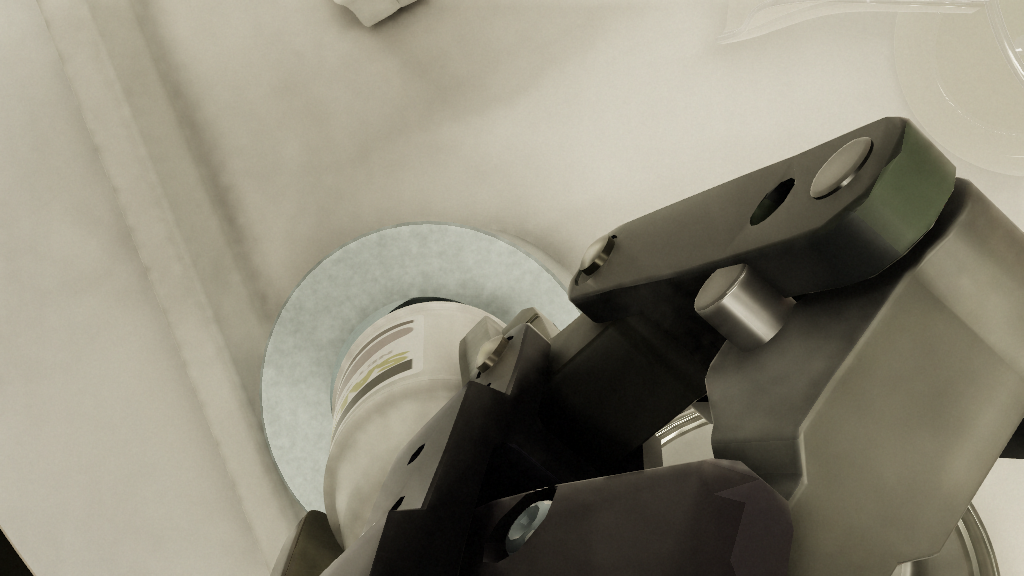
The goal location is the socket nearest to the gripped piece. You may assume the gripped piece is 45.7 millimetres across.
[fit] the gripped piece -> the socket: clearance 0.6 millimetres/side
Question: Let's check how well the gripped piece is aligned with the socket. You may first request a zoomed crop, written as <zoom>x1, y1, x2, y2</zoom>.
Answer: <zoom>260, 196, 640, 576</zoom>
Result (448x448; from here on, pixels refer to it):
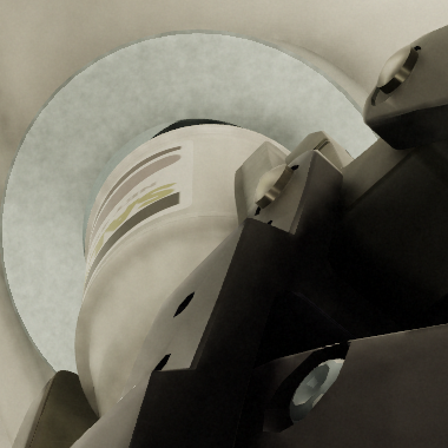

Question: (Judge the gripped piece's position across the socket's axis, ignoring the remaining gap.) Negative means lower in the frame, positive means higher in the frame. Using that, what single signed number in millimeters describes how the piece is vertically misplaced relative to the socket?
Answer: +0.6 mm

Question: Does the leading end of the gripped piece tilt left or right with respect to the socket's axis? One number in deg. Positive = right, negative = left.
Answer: -11

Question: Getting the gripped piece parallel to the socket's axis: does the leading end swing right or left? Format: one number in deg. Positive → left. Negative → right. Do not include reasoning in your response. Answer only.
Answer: -11

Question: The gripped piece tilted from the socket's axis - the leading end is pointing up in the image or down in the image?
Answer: Up

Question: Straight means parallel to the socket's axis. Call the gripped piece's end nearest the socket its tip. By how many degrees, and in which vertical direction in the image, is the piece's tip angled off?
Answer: 7° up

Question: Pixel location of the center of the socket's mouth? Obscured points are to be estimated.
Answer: (198, 238)

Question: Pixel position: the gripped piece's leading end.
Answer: (211, 244)

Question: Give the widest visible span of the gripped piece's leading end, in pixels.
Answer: 247

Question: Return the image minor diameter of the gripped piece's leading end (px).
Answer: 236

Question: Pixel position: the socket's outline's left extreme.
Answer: (82, 235)

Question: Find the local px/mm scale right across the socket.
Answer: 5.0

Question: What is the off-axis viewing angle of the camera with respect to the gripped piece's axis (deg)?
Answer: 17

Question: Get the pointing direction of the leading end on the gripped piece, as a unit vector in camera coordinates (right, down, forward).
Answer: [-0.08, -0.17, 0.98]

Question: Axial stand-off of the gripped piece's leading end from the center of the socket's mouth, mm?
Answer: Unclear when looking along the axis: probably 0 to 19 mm. A side view would settle it.

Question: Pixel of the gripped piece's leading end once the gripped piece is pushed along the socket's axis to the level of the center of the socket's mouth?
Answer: (222, 235)
